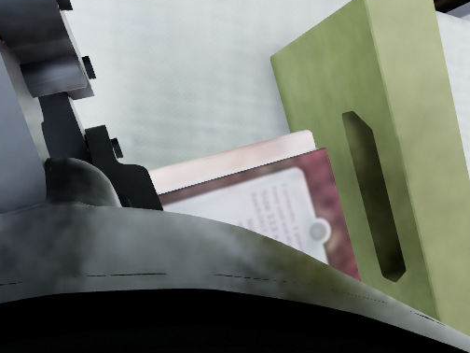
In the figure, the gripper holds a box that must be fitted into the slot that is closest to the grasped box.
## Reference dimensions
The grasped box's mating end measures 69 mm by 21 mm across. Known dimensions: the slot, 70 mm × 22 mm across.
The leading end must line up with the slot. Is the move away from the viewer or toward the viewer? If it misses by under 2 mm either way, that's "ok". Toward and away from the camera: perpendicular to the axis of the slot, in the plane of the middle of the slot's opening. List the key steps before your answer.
Leading end at [334, 217], slot at [375, 200]
Gap along the axis ≈ 17.1 mm
Pushed straight in, it lands at [372, 203]
Its miss has a component of 3.8 px away from the viewer
Scale that way ≈ 1.13 px/mm
Offset = 3.8 / 1.13 = 3.4 mm
=> toward
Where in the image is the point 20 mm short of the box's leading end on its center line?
[286, 234]
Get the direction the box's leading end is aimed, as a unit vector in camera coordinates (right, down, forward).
[0.87, -0.31, 0.38]
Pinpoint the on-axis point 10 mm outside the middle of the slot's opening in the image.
[352, 208]
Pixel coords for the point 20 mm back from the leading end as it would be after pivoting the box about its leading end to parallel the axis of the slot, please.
[286, 235]
